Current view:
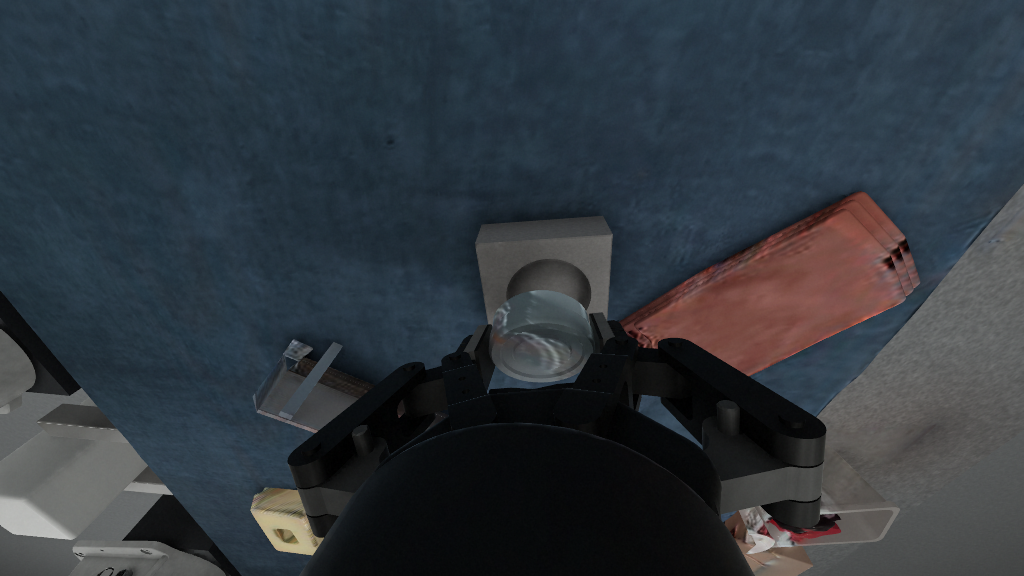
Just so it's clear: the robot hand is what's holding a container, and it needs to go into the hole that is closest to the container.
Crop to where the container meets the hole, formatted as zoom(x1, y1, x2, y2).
zoom(440, 190, 620, 370)
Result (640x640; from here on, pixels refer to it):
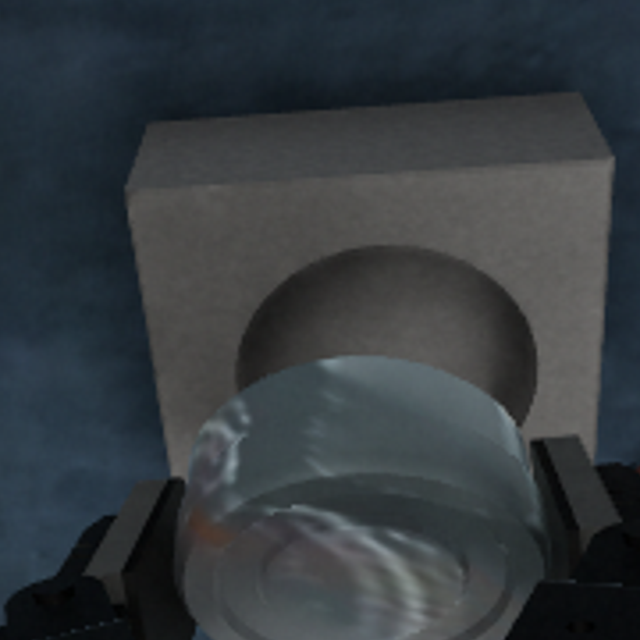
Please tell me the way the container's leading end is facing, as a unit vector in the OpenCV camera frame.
[0.02, -0.69, 0.72]
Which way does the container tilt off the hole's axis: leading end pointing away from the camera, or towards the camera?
Towards
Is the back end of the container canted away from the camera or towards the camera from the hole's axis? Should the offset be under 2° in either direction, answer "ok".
Away
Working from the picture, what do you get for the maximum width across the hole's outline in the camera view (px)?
303 px
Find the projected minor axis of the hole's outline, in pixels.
252 px
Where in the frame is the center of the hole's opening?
(385, 379)
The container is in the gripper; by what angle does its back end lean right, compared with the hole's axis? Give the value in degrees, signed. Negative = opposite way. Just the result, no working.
0.5
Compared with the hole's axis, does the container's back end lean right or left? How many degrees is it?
Right, 0.5°
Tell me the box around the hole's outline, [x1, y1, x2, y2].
[235, 244, 537, 498]
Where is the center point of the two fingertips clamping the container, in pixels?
(360, 527)
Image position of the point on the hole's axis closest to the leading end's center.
(394, 498)
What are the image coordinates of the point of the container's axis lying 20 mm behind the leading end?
(361, 577)
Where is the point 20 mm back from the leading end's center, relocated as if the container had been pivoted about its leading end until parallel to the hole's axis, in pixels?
(359, 556)
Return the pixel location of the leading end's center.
(355, 468)
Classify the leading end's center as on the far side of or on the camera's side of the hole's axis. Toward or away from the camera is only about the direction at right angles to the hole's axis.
Camera's side
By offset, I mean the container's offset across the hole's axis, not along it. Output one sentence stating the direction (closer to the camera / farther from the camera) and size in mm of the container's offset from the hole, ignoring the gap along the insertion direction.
The container is 6 mm closer to the camera.
